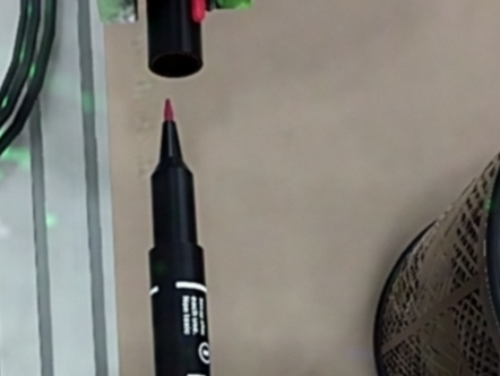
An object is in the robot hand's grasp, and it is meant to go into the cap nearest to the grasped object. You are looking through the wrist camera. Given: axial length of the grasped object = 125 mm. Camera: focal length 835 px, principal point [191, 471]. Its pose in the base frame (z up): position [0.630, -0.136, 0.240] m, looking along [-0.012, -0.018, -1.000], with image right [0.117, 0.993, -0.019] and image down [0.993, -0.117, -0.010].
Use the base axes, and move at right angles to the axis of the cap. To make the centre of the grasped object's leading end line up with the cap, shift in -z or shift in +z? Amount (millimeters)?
+z, 1.8 mm

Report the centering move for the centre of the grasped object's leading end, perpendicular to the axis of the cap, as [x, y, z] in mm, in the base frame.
[0.2, 1.8, 1.8]

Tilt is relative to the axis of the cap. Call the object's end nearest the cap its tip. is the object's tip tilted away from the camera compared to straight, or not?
yes

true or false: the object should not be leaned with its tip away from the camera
true

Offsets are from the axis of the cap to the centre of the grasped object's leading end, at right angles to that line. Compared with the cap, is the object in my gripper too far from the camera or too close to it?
It's too far from the camera.

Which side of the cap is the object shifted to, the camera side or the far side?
The far side, 1.9 mm.

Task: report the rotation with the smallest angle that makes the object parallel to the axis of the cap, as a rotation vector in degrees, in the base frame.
[0, 5, -1]

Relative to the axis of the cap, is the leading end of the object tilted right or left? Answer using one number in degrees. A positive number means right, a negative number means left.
-1

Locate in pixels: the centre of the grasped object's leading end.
[167, 98]

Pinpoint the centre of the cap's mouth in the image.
[175, 65]

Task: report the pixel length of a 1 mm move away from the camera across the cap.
2.5

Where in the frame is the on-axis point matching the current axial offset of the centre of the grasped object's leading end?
[176, 94]

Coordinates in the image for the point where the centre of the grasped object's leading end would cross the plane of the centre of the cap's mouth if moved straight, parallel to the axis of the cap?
[166, 70]

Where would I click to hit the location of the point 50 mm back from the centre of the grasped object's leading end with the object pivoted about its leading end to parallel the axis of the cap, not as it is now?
[177, 353]
